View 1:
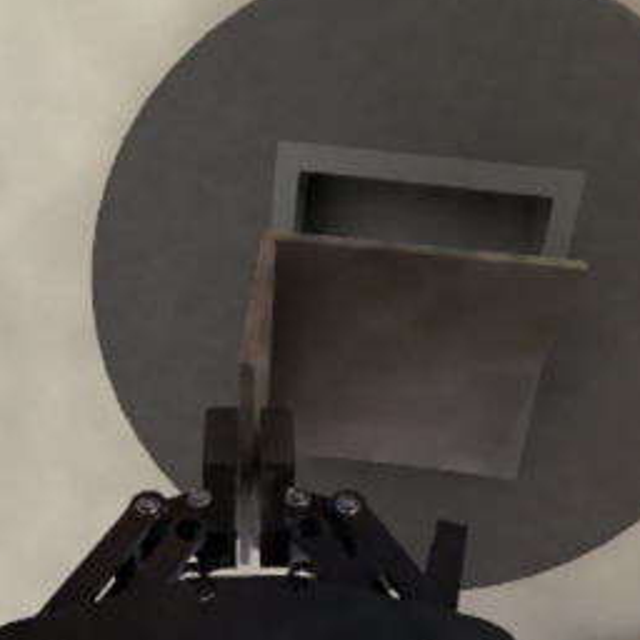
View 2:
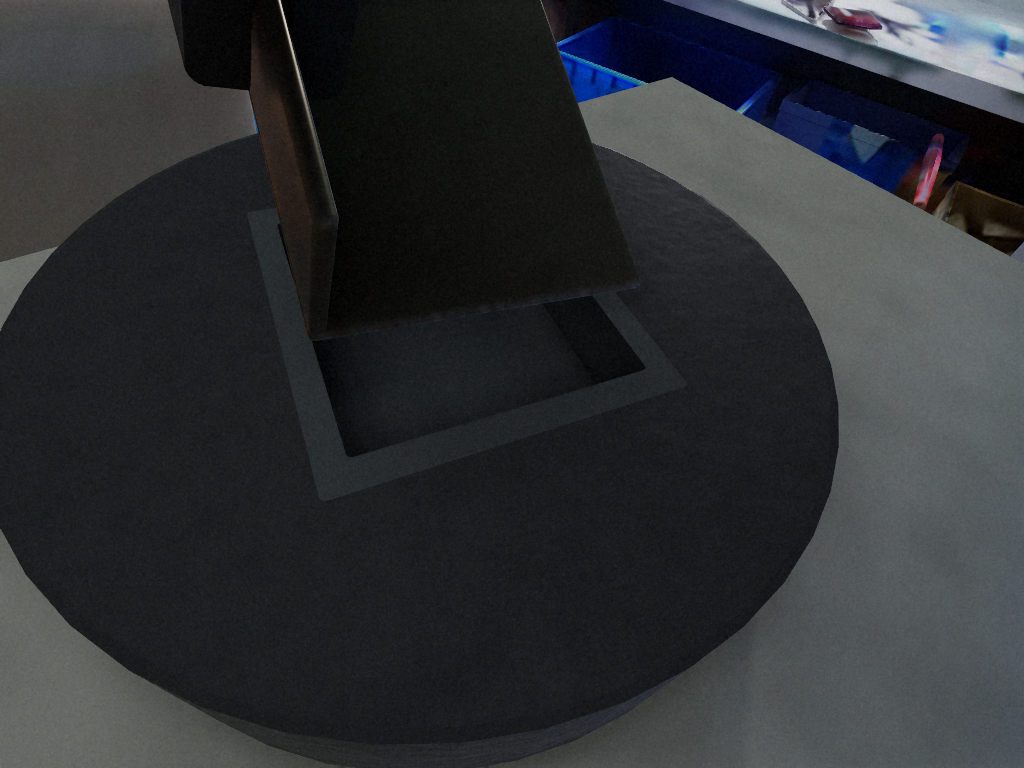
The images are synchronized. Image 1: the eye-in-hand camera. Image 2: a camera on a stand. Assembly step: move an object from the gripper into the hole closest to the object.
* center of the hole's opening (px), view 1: (403, 319)
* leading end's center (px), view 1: (394, 365)
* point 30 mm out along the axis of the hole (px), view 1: (402, 352)
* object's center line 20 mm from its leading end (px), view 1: (395, 427)
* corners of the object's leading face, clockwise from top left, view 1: (264, 228), (586, 259), (491, 467), (257, 441)
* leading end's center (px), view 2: (439, 136)
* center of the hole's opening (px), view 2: (448, 291)
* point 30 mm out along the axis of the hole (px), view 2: (449, 190)
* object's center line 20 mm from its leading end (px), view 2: (464, 62)
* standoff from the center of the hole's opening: 42.4 mm
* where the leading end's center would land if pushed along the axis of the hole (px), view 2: (440, 291)
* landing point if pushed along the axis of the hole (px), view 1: (396, 316)
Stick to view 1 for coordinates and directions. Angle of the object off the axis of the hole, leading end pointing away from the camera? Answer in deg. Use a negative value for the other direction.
-27
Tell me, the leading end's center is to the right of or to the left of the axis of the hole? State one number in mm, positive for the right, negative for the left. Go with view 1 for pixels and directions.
-2.0
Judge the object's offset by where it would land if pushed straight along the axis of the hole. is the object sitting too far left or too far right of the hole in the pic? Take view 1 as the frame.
too far left
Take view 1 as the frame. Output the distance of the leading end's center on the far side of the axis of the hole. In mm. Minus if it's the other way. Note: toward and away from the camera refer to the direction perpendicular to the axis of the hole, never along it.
-0.9
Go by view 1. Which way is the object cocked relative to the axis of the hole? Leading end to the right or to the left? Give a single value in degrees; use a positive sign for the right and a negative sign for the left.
-2
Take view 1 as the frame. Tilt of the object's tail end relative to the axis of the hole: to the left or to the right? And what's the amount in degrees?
2° right
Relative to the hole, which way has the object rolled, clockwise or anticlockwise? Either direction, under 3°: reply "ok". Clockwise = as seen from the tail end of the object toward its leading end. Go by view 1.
ok
